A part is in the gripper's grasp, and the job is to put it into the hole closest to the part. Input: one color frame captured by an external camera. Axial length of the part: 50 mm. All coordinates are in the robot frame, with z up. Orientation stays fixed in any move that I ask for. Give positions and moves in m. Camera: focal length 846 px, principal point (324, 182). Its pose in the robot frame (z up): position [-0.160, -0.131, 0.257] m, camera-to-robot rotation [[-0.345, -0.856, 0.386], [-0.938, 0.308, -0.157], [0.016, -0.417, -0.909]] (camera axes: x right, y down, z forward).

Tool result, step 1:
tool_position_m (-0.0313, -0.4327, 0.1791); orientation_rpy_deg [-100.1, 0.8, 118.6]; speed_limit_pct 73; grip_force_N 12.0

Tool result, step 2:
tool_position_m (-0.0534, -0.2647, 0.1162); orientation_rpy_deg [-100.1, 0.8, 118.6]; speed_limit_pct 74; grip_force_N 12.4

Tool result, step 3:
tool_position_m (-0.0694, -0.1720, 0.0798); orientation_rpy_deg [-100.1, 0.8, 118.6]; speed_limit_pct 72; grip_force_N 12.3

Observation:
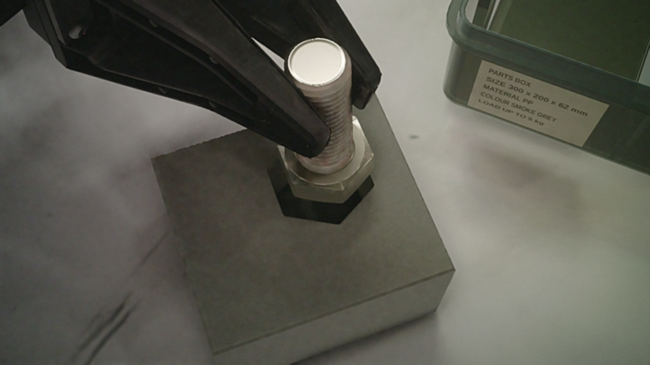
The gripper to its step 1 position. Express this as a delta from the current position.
(0.0381, -0.2607, 0.0993)
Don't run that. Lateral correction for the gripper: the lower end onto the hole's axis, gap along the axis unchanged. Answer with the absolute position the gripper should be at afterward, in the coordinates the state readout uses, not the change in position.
(-0.0706, -0.1699, 0.0798)
